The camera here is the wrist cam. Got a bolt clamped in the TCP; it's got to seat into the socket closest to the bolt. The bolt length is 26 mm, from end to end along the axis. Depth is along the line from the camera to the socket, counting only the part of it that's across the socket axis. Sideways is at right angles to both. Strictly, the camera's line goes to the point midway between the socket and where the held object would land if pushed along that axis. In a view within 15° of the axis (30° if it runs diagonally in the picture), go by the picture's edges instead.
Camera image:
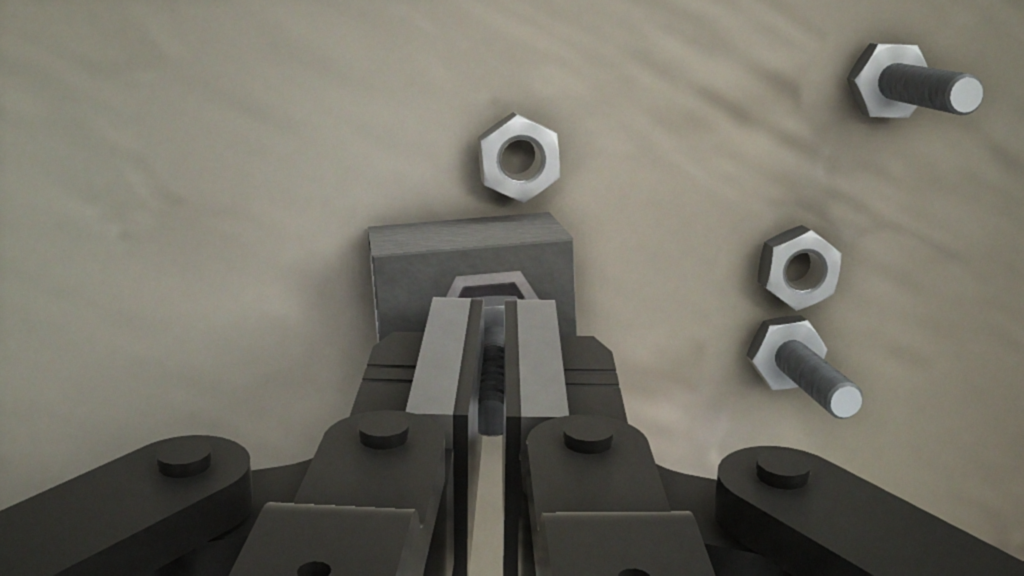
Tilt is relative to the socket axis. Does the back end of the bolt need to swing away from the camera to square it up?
No
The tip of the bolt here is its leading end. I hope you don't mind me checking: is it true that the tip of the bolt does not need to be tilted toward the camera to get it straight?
Yes
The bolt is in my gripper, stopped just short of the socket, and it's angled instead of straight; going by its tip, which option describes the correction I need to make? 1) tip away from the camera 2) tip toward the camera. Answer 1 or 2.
1
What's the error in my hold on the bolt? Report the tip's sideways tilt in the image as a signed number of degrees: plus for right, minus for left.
10.7°
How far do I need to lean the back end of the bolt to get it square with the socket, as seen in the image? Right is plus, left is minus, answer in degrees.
10.7°
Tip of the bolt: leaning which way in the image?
Right
